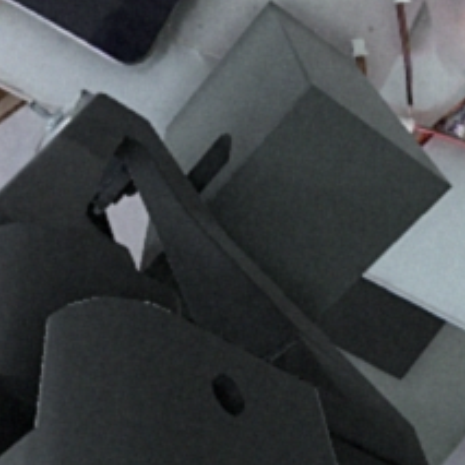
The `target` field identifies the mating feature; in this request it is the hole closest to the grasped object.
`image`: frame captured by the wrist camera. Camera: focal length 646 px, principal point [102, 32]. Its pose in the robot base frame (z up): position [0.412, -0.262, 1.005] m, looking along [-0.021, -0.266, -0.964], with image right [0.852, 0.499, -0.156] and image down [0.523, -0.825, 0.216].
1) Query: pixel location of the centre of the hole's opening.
[200, 174]
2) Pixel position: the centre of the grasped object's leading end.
[139, 182]
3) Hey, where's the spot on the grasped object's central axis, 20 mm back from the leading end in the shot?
[68, 130]
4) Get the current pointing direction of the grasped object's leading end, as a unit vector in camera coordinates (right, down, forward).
[0.79, 0.60, 0.12]
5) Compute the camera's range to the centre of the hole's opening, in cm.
15.1 cm
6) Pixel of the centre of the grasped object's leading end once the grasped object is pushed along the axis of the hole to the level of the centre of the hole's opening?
[176, 209]
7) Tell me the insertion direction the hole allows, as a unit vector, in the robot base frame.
[1.00, -0.09, 0.00]
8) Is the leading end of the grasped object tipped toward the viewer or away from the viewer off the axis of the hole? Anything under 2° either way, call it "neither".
Away
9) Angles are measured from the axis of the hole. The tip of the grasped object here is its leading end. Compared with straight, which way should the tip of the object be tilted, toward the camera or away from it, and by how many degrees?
Toward the camera, 6.9°
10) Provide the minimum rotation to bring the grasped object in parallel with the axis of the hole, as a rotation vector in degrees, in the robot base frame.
[-1, -6, 2]
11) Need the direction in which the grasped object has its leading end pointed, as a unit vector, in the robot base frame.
[0.99, -0.13, -0.11]
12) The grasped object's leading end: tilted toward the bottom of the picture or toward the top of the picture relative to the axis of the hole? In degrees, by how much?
0.2° up
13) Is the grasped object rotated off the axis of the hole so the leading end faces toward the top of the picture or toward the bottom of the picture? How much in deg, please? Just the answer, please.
0.2° up
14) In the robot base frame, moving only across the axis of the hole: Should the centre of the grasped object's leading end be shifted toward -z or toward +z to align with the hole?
-z
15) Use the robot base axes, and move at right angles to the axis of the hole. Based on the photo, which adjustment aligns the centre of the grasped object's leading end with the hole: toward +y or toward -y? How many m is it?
0.009 m +y
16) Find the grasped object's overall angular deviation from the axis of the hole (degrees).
6.9
